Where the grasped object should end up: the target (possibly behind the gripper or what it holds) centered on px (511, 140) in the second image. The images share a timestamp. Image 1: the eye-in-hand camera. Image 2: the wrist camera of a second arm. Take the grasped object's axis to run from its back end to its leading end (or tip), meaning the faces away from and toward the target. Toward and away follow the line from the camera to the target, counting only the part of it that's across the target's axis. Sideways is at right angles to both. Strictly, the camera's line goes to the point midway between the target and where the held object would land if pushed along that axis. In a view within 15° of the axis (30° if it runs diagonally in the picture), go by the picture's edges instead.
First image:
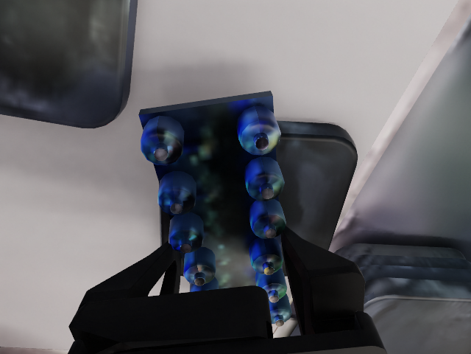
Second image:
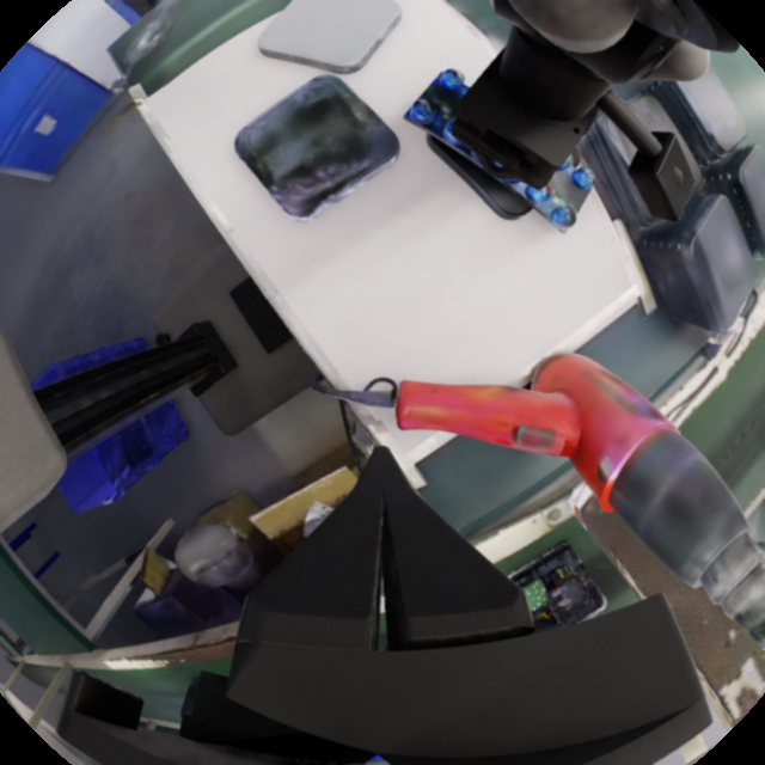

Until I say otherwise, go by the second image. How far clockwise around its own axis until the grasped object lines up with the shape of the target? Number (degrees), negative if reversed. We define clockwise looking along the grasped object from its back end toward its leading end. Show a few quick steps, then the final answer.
Across its leading end, its midline runs from (422, 95) to (577, 209)
Matched to the target, that would run from (435, 84) to (567, 222)
So it's rolled about 12° counterclockwise
Answer: 12

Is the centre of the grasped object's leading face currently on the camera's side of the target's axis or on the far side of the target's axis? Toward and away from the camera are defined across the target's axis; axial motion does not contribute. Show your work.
The second image: leading end at (505, 148), target at (511, 140)
The first image: leading end at (228, 228), target at (253, 215)
Let g be the gap along the axis, d the offset away from the second image's camera, and s the offset to the right in the second image
s ≈ 1.4 mm
In the second image it looks -9.1 mm out along the axis: 0.56 g + 0.83 d = -9.1
In the first image it looks -17.0 mm across the axis (right is positive): 0.98 d - 0.18 s = -17.0
Solving: g = 9.1 mm, d = -17.1 mm
Answer: camera's side

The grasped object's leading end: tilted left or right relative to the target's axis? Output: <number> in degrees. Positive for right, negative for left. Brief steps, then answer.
Leading end at (505, 148)
10 mm back along its center line: (509, 145)
If it were straight, that would be at (509, 144)
The difference has a component of 0.5 px right
At about 1.21 px/mm, that's 0.5 / 1.21 = 0.4 mm
Its back end leans asin(0.4 / 10) = 2° that way, so its leading end points left
Answer: -2

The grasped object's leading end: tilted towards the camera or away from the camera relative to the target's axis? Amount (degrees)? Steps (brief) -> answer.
Leading end at (505, 148)
10 mm back along its center line: (509, 145)
If it were straight, that would be at (509, 144)
The difference has a component of 0.0 px towards the camera
At about 0.92 px/mm, that's 0.0 / 0.92 = 0.0 mm
Its back end leans asin(0.0 / 10) = 0° that way
Answer: 0°
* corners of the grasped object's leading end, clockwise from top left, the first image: (140, 109), (270, 90), (283, 302), (201, 314)
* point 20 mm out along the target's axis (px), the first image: (258, 237)
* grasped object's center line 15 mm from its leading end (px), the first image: (229, 246)
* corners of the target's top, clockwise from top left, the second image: (420, 130), (502, 72), (587, 158), (515, 224)
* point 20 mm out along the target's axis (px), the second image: (519, 132)
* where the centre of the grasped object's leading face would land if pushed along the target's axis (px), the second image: (502, 152)
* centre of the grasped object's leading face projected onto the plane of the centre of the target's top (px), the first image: (226, 218)

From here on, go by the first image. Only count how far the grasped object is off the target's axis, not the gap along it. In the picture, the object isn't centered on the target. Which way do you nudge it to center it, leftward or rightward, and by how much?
Rightward, 17.0 mm

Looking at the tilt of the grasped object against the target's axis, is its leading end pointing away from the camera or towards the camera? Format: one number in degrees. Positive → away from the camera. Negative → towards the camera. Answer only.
-2

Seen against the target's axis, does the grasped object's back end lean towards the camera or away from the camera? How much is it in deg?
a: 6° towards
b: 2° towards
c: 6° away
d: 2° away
d

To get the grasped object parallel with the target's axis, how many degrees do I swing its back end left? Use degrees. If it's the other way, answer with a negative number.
-1
